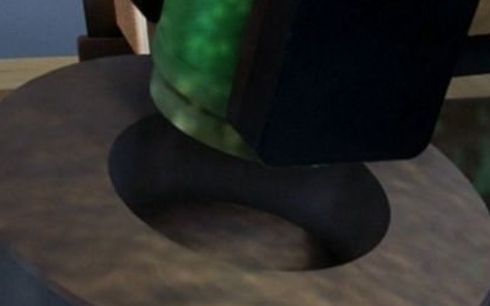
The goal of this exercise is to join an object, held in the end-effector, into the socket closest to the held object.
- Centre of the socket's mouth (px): [254, 181]
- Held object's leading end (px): [259, 109]
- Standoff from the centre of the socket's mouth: 3 mm
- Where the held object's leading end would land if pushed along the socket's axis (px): [253, 130]
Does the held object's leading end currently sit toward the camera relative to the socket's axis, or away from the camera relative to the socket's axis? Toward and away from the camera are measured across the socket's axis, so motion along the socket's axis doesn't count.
Away
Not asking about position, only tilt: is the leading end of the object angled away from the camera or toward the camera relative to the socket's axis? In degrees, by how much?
Toward, 1 degree
